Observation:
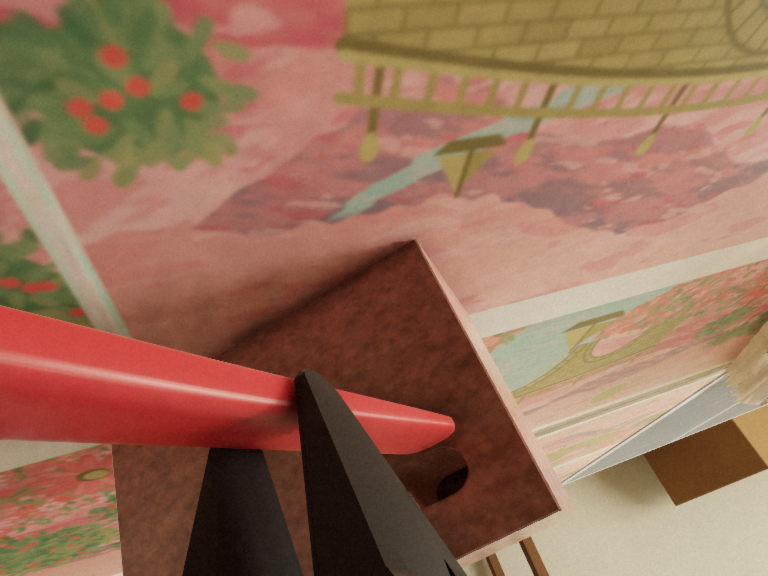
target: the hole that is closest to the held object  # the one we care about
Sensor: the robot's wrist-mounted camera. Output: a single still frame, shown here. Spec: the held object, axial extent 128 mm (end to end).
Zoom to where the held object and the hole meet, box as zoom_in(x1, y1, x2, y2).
zoom_in(290, 306, 560, 576)
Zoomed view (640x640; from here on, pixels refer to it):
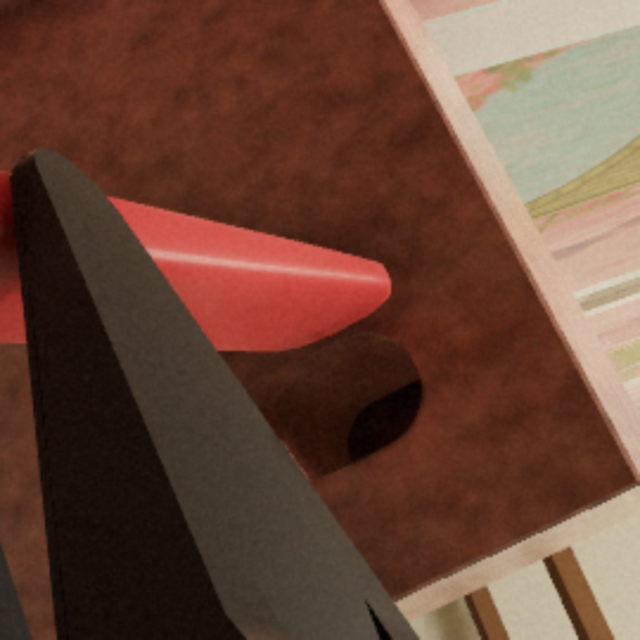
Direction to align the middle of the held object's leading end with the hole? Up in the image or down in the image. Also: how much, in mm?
Down, 9 mm
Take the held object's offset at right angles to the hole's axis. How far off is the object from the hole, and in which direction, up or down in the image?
9 mm up
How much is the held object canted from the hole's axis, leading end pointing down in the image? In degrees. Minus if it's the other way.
-6
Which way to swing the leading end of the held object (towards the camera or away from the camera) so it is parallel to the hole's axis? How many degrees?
Away, 1 deg
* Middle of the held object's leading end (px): (344, 309)
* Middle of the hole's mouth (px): (328, 408)
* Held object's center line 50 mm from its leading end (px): (84, 274)
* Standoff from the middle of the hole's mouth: 4 mm
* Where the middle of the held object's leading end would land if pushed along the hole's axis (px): (355, 315)
